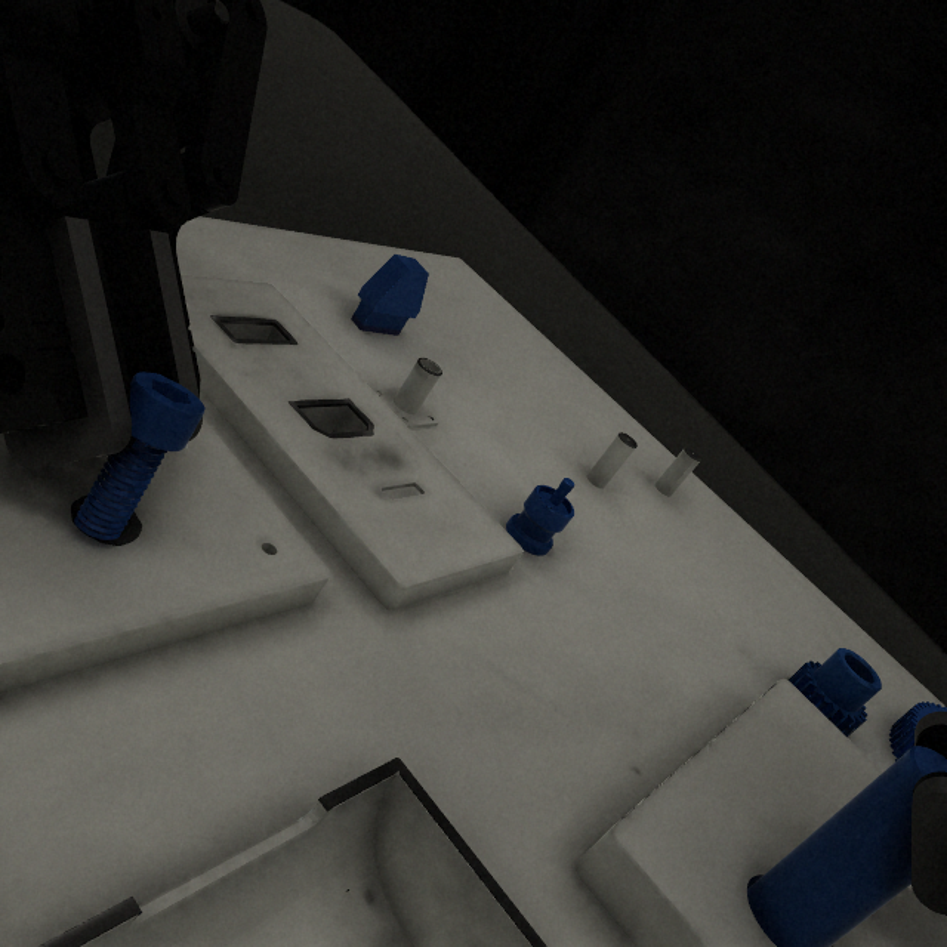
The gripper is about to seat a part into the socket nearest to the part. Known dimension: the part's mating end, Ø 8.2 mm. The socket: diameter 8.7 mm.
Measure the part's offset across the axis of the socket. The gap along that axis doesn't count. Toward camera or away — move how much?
5 mm away from the camera.
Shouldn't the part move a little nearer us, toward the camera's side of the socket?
No
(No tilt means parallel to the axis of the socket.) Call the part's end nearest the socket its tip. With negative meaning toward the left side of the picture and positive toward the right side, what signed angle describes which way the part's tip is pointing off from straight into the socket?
-3°
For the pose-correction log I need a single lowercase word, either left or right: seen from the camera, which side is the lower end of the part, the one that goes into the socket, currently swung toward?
left
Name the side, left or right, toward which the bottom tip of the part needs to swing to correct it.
right
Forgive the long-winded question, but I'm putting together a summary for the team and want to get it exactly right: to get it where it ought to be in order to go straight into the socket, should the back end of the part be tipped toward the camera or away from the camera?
Toward
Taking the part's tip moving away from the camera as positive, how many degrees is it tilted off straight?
-13°
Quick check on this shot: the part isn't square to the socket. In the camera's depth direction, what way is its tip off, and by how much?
Toward the camera, 13°
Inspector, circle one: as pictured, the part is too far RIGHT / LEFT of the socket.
Left
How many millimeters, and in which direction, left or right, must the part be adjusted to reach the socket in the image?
1 mm, right
